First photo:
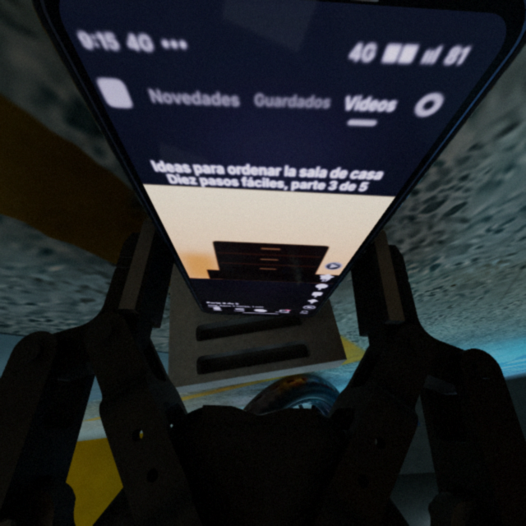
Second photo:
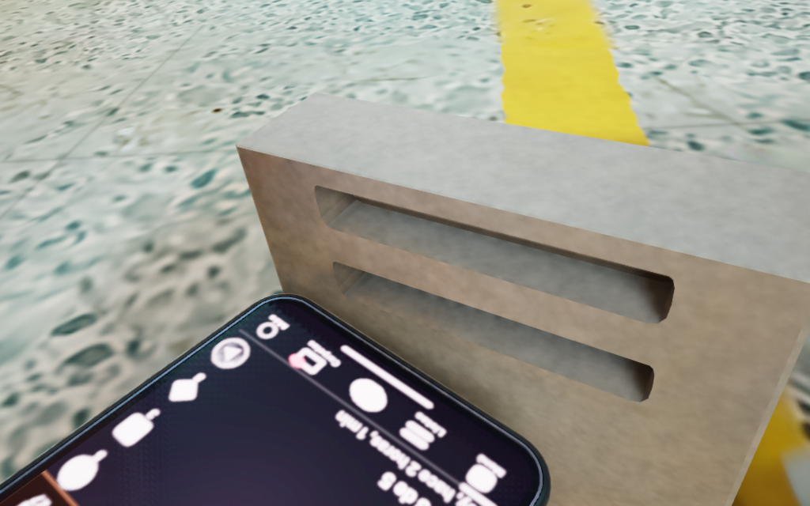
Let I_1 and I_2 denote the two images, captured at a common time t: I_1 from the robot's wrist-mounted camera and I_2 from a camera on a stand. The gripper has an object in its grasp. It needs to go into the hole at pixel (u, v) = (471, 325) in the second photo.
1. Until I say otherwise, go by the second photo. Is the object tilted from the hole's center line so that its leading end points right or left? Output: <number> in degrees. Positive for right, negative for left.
6
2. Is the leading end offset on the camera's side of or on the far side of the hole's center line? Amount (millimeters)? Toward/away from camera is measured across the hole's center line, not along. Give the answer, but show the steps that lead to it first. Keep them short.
The second photo: leading end at (408, 373), hole at (471, 325)
The first photo: leading end at (258, 309), hole at (249, 324)
Let g be the gap along the axis, d the offset away from the second photo's camera, and s the offset to the right in the second photo
s ≈ -5.0 mm
In the second photo it looks 16.7 mm out along the axis: 0.79 g + 0.61 d + 0.01 s = 16.7
In the first photo it looks 9.2 mm across the axis (right is positive): 0.6 d - 0.8 s = 9.2
Solving: g = 14.5 mm, d = 8.7 mm
Answer: 8.7 mm to the far side
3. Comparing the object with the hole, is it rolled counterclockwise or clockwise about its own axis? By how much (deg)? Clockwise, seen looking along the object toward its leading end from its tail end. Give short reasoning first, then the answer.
Across its leading end, its midline runs from (300, 302) to (543, 462)
Matched to the hole, that would run from (302, 319) to (547, 444)
So it's rolled about 10° clockwise
Answer: 10° clockwise
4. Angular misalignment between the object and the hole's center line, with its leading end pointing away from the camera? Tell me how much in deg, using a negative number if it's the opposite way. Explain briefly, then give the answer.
Leading end at (408, 373)
30 mm back along its center line: (313, 472)
If it were straight, that would be at (325, 485)
The difference has a component of 1.3 px towards the camera
At about 1.77 px/mm, that's 1.3 / 1.77 = 0.7 mm
Its tail end leans asin(0.7 / 30) = 1° that way, so its leading end points away from the camera
Answer: 1
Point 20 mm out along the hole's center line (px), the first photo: (246, 315)
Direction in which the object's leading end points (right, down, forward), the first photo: [-0.04, 0.45, 0.89]
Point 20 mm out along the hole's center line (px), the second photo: (426, 389)
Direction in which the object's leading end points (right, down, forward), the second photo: [0.60, -0.49, 0.63]
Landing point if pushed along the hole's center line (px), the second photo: (440, 330)
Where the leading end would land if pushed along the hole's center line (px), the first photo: (259, 316)
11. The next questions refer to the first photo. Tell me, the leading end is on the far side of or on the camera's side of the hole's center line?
Far side
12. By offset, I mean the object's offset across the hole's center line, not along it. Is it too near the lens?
No
